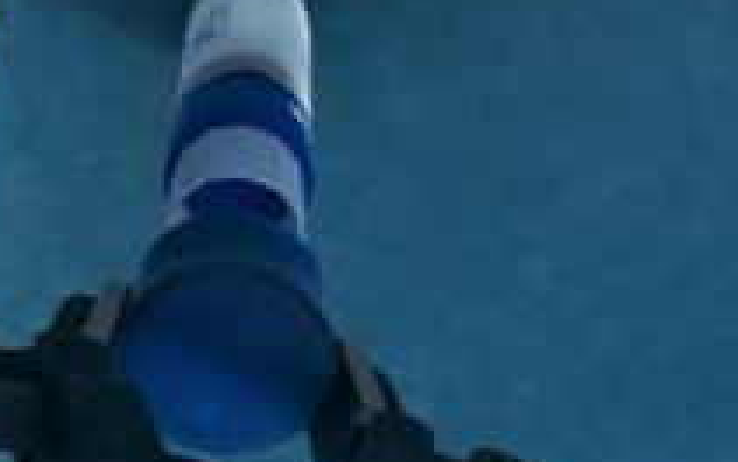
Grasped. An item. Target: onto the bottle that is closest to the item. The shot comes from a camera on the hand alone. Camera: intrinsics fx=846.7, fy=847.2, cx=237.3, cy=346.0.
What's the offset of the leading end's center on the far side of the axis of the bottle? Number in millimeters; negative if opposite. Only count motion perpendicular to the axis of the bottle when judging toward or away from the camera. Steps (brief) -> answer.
Leading end at [230, 297], bottle at [234, 235]
Gap along the axis ≈ 33.7 mm
Pushed straight on, it lands at [235, 226]
Its miss has a component of 9.6 px towards the camera
Scale that way ≈ 3.09 px/mm
Offset = 9.6 / 3.09 = 3.1 mm
Answer: -3.1
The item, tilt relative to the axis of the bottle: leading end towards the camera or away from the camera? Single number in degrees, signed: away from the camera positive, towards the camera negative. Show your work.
Leading end at [230, 297]
30 mm back along its center line: [225, 366]
If it were straight, that would be at [224, 378]
The difference has a component of 11.7 px towards the camera
At about 3.45 px/mm, that's 11.7 / 3.45 = 3.4 mm
Its back end leans asin(3.4 / 30) = 7° that way, so its leading end points away from the camera
Answer: 7
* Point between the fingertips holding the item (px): [222, 356]
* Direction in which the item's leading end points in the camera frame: [0.03, -0.54, 0.84]
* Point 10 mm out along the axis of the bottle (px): [233, 255]
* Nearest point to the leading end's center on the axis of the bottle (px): [230, 308]
